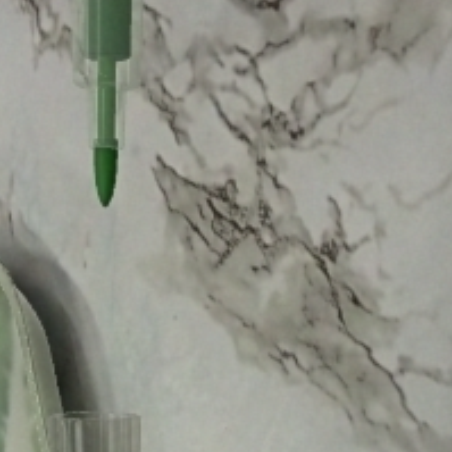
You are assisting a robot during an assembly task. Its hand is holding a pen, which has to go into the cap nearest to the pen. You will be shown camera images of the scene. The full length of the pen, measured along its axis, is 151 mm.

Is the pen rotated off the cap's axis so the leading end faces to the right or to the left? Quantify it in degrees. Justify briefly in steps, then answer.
Leading end at (105, 207)
10 mm back along its center line: (106, 114)
If it were straight, that would be at (105, 114)
The difference has a component of 1.1 px to the right
At about 9.21 px/mm, that's 1.1 / 9.21 = 0.1 mm
Its tail end leans asin(0.1 / 10) = 1° that way, so its leading end points to the left
Answer: left, 1°

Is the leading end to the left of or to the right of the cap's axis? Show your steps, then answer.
Leading end at (105, 207), cap at (95, 416)
Gap along the axis ≈ 23.2 mm
Pushed straight in, it lands at (105, 418)
Its miss has a component of 10.1 px to the right
Scale that way ≈ 8.84 px/mm
Offset = 10.1 / 8.84 = 1.1 mm
Answer: right

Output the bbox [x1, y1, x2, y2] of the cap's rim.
[57, 413, 131, 419]

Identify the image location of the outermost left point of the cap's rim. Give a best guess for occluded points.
(57, 416)

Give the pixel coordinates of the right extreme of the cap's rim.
(132, 416)

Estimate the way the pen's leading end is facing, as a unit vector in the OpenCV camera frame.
[-0.02, 0.99, 0.13]

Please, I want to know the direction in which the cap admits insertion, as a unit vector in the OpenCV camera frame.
[-0.01, 0.99, 0.13]

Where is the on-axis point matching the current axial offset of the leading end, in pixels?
(94, 209)
